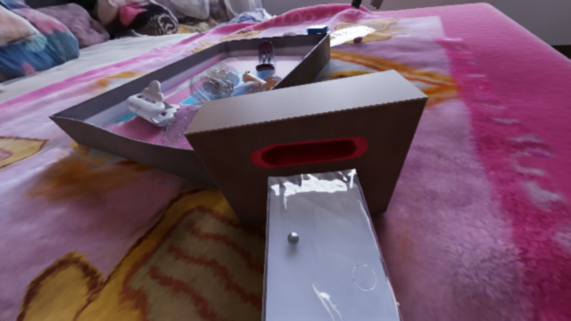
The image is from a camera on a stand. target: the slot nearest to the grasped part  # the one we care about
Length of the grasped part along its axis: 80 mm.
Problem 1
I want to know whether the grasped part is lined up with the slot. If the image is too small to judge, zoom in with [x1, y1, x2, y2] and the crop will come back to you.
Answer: [160, 20, 440, 300]
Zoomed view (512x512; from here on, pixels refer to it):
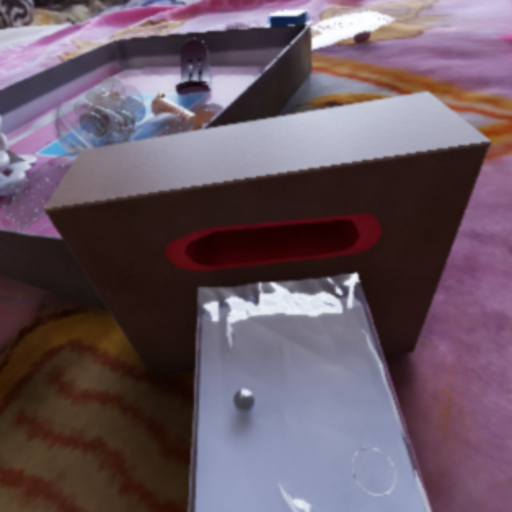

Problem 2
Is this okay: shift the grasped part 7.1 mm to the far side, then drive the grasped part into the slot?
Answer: Not yet. That move goes the wrong way. Tilt the grasped part's tail end 7° to the near side, pivoting on its leading end. Move the grasped part 7.1 mm to the near side. Then push it straight in.

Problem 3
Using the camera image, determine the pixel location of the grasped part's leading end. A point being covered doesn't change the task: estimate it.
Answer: [276, 280]

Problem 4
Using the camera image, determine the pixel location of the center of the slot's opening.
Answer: [270, 243]

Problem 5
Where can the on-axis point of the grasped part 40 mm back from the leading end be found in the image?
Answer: [299, 475]

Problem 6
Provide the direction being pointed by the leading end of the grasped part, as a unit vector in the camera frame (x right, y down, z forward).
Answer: [-0.01, -0.77, 0.64]

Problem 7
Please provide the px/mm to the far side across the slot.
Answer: 3.1

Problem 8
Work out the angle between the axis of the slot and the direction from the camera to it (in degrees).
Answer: 41°

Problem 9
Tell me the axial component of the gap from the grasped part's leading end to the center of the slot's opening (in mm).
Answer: 5.6 mm

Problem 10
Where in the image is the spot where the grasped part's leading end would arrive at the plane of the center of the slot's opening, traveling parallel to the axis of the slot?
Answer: [273, 264]
